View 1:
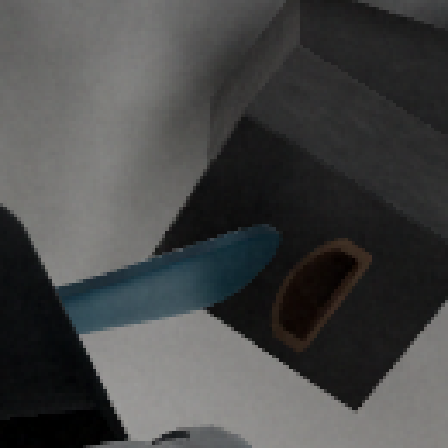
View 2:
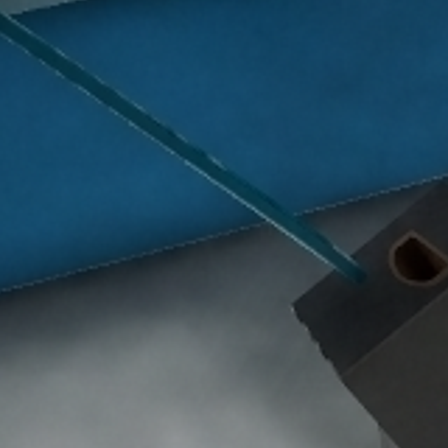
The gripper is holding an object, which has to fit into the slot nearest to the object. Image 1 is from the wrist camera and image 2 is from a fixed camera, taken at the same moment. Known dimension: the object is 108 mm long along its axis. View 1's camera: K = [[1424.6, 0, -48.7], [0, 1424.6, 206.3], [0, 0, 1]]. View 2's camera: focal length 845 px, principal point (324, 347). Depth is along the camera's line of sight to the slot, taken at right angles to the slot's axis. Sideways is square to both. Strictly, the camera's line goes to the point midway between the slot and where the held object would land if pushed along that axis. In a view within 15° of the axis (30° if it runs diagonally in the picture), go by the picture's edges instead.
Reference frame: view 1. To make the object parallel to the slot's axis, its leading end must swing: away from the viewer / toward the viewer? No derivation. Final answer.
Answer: toward
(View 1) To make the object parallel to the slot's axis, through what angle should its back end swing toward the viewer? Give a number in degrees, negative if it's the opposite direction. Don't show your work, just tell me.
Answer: -11
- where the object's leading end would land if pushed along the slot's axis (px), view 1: (270, 245)
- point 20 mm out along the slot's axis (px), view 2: (349, 170)
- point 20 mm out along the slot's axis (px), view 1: (274, 358)
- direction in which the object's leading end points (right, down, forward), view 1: [0.61, -0.08, 0.79]
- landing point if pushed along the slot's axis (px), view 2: (371, 288)
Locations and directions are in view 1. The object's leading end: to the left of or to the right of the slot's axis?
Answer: left
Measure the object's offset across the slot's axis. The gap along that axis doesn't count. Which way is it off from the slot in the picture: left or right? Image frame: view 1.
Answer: Left
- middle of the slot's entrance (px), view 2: (415, 261)
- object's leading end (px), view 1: (265, 253)
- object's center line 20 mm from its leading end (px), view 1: (196, 269)
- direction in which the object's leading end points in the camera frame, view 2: [0.81, 0.49, 0.33]
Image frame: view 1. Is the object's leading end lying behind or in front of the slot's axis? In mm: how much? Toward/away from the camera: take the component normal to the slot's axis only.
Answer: 3 mm in front
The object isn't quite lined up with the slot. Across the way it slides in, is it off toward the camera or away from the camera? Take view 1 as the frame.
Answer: toward
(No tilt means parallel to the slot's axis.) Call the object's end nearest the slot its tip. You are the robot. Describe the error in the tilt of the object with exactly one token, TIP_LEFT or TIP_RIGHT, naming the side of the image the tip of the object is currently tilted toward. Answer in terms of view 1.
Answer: TIP_RIGHT
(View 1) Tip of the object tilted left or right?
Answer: Right
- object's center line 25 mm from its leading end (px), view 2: (237, 196)
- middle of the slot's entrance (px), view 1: (312, 290)
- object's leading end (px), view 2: (363, 277)
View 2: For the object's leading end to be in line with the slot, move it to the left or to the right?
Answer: right
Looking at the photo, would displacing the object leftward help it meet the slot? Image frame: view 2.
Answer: No
